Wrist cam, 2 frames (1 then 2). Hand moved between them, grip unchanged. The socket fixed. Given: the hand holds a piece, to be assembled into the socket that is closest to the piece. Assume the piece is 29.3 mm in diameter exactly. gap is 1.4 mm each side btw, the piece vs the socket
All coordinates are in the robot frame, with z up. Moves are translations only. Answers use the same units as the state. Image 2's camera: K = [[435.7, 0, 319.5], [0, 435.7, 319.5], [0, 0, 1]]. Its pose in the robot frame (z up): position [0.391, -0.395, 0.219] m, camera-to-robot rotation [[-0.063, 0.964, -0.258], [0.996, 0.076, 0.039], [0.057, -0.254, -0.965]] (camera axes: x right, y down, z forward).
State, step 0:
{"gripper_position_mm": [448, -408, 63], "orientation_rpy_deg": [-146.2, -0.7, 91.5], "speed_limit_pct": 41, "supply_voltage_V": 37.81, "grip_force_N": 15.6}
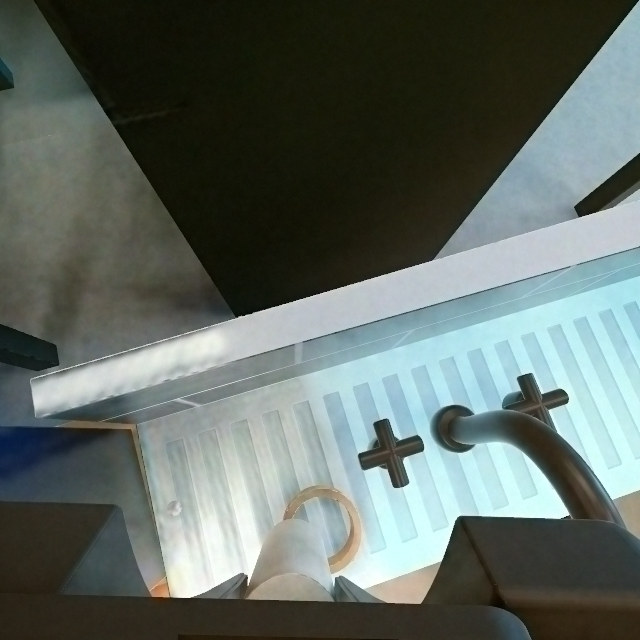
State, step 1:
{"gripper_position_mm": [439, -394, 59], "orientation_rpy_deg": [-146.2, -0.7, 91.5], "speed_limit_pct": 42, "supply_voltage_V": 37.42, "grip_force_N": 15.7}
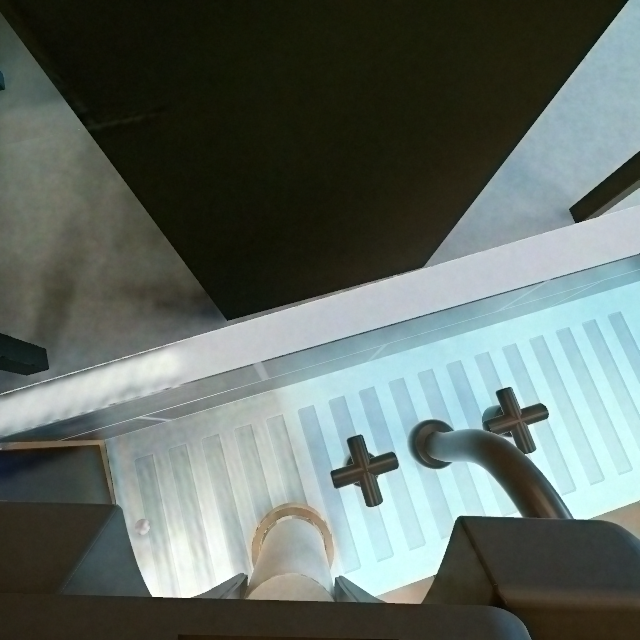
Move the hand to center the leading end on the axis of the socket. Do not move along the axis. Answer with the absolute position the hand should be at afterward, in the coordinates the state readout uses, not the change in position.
[441, -394, 59]
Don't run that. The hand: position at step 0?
[448, -408, 63]
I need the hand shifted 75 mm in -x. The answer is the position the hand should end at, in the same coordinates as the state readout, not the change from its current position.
[364, -394, 59]
